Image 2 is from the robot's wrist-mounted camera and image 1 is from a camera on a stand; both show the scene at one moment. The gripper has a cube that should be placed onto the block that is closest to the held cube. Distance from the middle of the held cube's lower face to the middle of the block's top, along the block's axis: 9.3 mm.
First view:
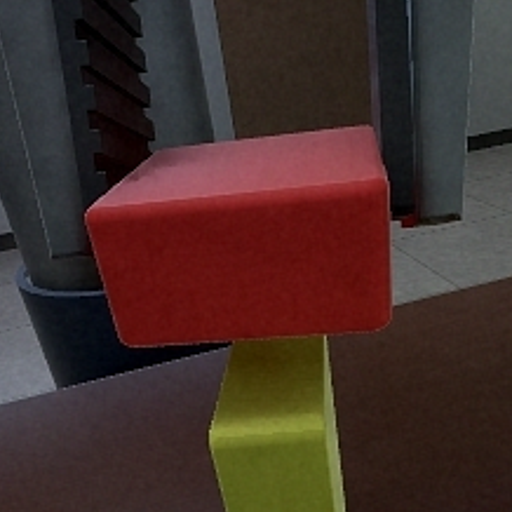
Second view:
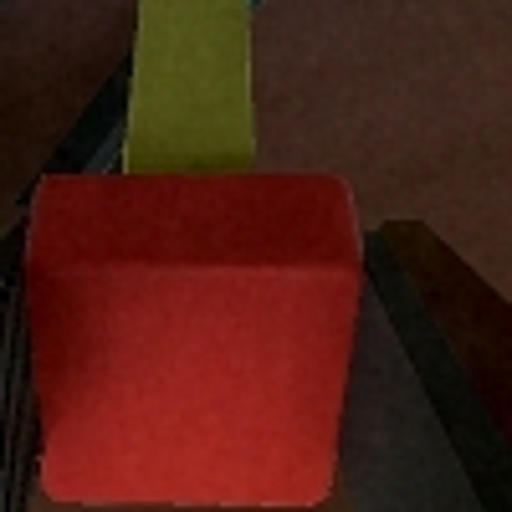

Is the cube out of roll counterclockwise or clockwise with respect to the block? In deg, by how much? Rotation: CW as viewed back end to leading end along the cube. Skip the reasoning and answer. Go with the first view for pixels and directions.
clockwise, 2°
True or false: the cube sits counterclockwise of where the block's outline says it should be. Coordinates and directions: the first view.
False.
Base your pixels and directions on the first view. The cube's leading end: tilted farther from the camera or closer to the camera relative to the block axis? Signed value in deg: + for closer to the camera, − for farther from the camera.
0
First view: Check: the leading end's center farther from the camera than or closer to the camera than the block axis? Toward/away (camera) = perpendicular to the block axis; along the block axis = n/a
farther
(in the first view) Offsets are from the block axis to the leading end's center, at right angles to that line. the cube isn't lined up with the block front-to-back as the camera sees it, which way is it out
back, away from the camera
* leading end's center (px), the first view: (265,288)
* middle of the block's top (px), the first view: (273,366)
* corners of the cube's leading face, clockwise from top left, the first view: (177,256), (380,238), (394,334), (115,353)
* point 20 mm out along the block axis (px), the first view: (249,210)
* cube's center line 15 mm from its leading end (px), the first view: (248,162)
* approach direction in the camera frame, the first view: [0.14, 0.83, 0.53]
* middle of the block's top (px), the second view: (189,275)
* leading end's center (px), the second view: (188,301)
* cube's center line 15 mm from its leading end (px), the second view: (189,399)
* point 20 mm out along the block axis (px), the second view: (187,395)
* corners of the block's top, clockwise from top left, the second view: (121,159), (255,156), (246,374), (134,375)
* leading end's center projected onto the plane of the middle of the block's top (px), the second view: (189,249)
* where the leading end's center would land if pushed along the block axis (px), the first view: (275,353)
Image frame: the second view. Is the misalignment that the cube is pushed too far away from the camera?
No
